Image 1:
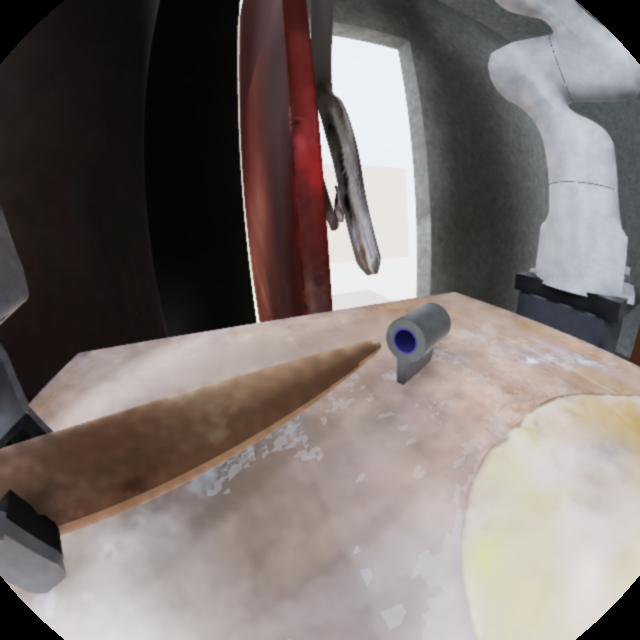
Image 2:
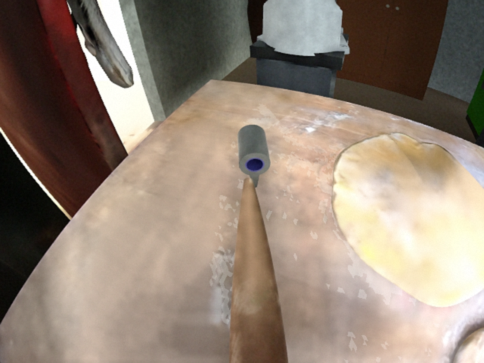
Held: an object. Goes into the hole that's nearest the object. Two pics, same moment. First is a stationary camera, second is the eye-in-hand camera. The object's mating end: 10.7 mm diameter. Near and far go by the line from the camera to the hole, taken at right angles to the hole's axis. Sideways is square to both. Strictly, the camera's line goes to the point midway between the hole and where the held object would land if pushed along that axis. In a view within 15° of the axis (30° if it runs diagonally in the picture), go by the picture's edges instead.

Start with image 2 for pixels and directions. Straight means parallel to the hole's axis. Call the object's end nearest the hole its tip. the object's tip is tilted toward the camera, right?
no
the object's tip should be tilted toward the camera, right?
yes
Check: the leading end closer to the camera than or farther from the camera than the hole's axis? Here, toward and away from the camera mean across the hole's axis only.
Closer
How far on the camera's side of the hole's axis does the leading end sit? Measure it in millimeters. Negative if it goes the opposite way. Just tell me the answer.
+3.1
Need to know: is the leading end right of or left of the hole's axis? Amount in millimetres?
Left, 5.8 mm
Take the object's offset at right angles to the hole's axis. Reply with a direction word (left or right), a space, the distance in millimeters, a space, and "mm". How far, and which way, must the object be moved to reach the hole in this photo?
right 5.8 mm
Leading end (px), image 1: (377, 344)
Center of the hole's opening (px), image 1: (405, 341)
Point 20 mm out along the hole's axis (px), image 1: (383, 355)
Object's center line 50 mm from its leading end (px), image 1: (296, 385)
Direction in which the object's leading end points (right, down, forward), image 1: [0.72, -0.24, 0.65]
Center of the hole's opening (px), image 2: (254, 164)
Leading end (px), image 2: (248, 179)
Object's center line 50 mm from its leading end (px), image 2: (252, 242)
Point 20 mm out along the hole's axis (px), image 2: (257, 184)
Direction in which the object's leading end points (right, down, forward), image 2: [-0.03, -0.72, 0.69]
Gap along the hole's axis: 17.2 mm
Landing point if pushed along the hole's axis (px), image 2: (246, 162)
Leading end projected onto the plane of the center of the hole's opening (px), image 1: (395, 333)
